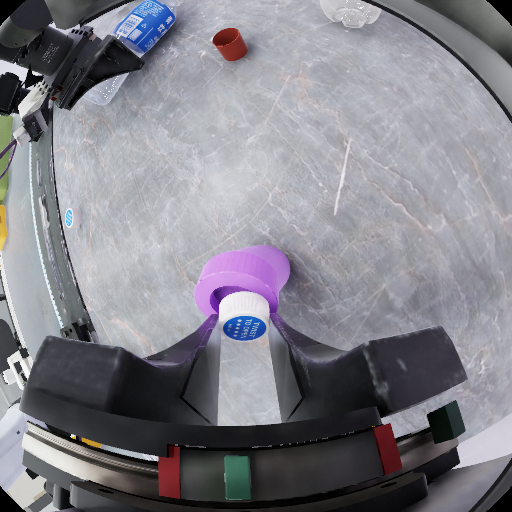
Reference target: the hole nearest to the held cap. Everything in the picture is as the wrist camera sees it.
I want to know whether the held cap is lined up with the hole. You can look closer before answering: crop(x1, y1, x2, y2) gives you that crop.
crop(180, 250, 300, 370)
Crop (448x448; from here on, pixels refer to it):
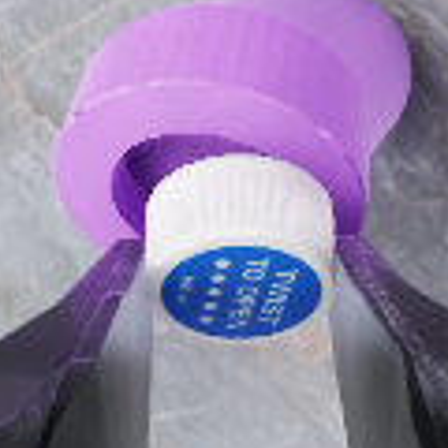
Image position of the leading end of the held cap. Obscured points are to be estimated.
(239, 218)
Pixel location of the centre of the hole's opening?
(205, 203)
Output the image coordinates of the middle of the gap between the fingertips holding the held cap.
(238, 216)
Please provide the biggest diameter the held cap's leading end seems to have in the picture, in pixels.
185
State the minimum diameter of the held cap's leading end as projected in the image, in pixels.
119
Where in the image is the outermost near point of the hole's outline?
(218, 136)
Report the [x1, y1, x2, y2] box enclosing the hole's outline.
[110, 132, 303, 263]
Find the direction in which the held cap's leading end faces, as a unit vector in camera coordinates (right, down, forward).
[-0.06, -0.60, 0.80]
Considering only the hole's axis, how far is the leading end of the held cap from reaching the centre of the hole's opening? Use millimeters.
3 mm
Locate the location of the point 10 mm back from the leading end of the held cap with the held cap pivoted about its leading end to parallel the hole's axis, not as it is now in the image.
(230, 266)
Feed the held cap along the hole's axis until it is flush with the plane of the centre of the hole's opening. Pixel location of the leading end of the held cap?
(241, 207)
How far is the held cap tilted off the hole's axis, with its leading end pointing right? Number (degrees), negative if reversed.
-9
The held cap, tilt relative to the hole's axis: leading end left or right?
left
